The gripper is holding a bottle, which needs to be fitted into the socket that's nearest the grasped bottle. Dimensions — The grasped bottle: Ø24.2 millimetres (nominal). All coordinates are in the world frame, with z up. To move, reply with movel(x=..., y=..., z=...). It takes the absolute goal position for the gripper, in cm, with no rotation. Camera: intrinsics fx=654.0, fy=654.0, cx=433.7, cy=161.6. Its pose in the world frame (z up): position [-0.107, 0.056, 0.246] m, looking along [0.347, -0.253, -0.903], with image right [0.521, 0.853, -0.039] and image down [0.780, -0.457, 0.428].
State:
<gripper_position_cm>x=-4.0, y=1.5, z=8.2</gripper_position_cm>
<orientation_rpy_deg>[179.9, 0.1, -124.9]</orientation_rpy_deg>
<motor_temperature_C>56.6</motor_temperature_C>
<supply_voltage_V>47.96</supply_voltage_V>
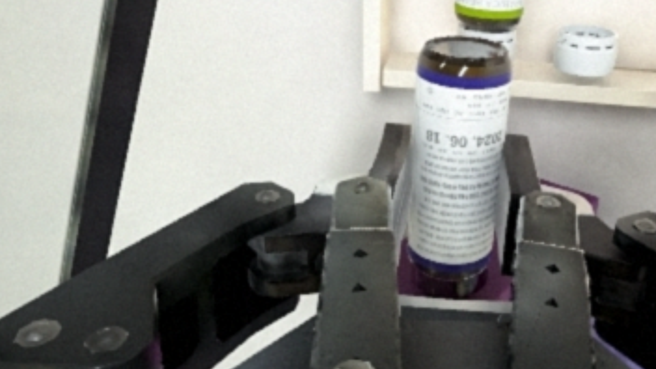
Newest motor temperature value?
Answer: 56.6 C
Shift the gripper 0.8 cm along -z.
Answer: movel(x=-4.0, y=1.5, z=7.4)
